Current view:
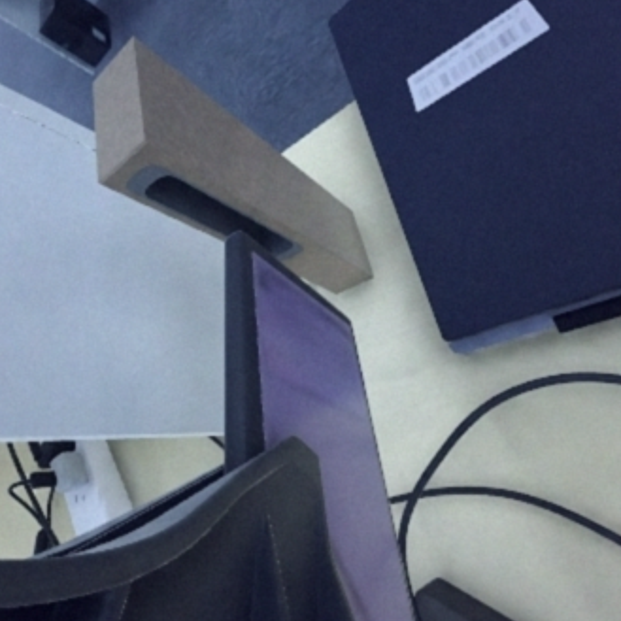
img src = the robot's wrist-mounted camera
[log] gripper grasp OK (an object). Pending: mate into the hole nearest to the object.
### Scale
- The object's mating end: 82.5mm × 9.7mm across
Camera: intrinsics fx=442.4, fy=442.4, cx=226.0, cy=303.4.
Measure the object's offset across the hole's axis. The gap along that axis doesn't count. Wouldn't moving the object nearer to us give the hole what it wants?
Yes
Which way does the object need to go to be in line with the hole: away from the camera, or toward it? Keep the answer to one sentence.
It needs to go toward the camera.
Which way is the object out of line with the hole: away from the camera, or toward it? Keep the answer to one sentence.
It is out of line away from the camera.
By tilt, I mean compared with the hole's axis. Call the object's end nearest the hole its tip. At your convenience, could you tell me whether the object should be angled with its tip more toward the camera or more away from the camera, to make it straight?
Toward
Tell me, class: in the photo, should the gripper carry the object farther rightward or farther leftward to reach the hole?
It should carry it farther leftward.
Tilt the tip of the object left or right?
Left
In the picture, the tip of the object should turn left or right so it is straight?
left
